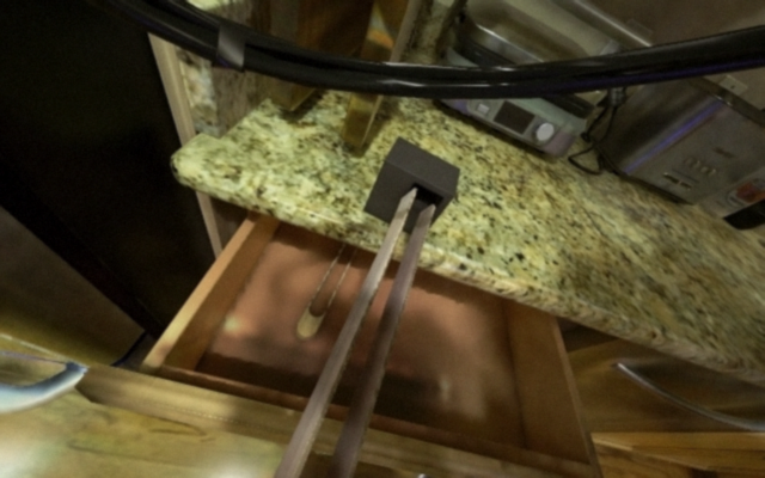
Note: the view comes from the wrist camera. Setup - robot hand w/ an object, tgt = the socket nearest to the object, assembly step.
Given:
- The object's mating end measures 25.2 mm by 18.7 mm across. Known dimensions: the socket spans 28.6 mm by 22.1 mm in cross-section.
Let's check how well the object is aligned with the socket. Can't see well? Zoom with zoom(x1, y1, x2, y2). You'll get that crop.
zoom(340, 150, 490, 300)
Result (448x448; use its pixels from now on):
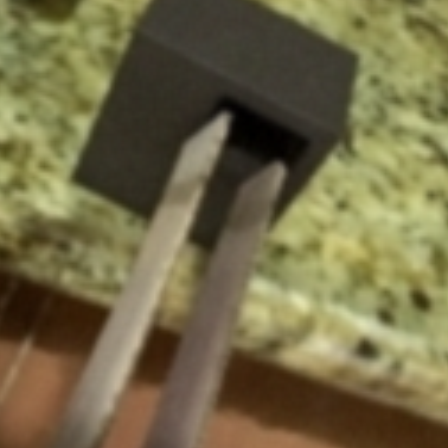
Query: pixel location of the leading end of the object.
(236,153)
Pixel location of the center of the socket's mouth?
(249,145)
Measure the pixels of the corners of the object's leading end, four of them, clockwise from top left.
(186,140), (226,108), (287,165), (244,194)
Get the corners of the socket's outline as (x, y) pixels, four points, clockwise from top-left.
(222,94), (312,141), (274,192), (190,149)
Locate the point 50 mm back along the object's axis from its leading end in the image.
(190,272)
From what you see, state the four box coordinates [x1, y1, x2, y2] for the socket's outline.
[190, 94, 312, 192]
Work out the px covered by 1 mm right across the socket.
3.4
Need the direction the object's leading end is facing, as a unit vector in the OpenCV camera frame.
[0.32, -0.69, 0.65]
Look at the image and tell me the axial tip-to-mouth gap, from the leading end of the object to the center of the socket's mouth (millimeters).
2 mm
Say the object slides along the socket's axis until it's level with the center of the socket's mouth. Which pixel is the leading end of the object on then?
(237,148)
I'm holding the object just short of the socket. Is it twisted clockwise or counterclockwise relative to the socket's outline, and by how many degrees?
Clockwise, 18 degrees.
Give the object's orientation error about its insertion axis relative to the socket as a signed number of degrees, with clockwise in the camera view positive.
18°
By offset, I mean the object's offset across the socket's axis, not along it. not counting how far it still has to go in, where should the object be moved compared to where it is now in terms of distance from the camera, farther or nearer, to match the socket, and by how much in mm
nearer, 2 mm
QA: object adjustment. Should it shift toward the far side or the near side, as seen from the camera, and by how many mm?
Near side, 2 mm
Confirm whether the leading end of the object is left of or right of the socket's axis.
left
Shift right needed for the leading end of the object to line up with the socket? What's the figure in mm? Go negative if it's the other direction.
3
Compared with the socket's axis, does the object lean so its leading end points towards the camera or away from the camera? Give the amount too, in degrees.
towards, 1°
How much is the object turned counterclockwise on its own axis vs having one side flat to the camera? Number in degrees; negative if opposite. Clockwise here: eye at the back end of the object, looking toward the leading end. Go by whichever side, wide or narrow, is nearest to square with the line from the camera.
-28
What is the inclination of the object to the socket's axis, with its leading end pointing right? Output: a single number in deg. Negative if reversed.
1
